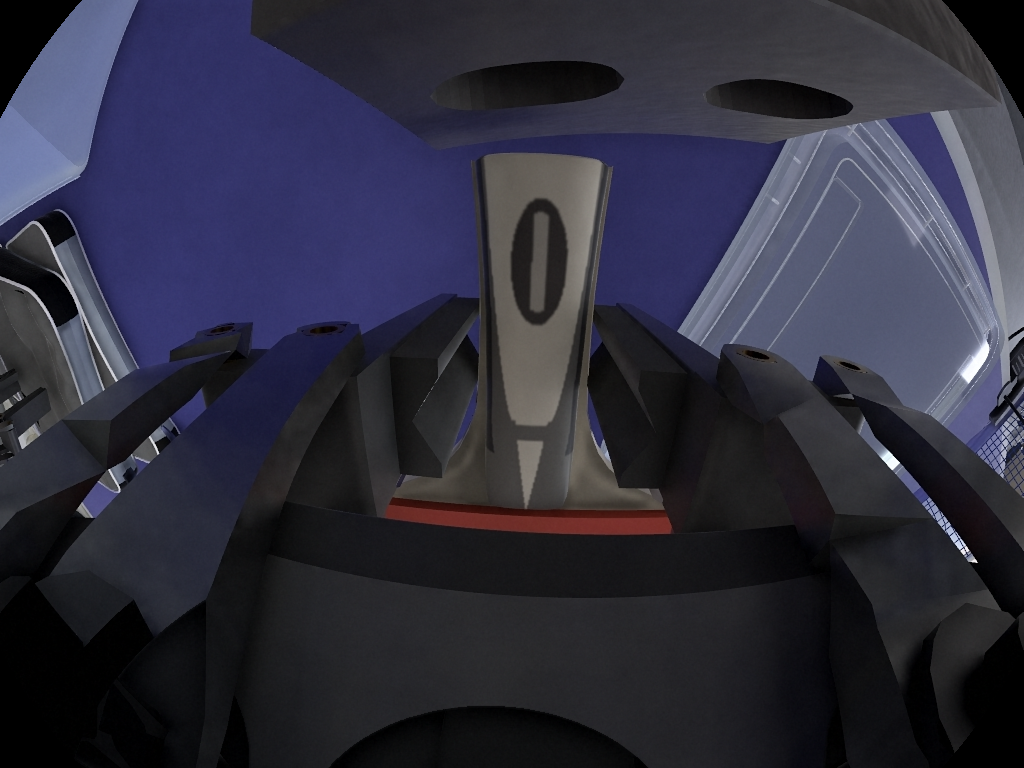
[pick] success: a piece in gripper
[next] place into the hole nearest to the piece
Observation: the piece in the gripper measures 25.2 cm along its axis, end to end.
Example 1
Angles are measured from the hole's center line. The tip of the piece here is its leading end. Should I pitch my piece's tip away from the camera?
No.
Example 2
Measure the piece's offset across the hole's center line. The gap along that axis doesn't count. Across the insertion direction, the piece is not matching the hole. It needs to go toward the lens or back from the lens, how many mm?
Toward the lens, 20 mm.
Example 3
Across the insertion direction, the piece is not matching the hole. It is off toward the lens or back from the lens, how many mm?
Back from the lens, 20 mm.
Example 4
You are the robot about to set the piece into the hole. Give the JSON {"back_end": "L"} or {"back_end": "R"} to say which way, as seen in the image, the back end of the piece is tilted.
{"back_end": "L"}
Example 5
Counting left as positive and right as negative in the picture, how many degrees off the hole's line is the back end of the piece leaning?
8°
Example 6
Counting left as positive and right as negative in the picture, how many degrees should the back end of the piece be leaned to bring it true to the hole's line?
-8°
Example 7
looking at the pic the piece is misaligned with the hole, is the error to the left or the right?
to the right
